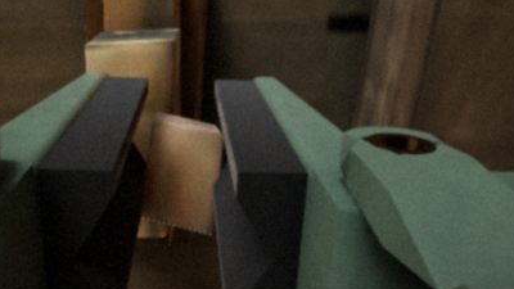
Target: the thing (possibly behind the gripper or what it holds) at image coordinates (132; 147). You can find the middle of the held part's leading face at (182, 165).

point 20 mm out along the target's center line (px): (113, 188)
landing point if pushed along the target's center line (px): (184, 157)
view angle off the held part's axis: 11°
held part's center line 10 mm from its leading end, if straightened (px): (178, 186)
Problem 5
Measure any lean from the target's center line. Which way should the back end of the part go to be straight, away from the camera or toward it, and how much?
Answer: Away from the camera, 14 degrees.
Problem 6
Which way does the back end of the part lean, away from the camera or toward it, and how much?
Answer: Toward the camera, 14 degrees.
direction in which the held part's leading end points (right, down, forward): [-0.07, -0.15, 0.99]
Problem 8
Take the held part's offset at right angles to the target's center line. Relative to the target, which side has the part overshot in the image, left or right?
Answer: Right
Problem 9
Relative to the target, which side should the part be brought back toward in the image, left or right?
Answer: Left
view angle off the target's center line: 24°
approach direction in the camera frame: [0.01, -0.36, 0.93]
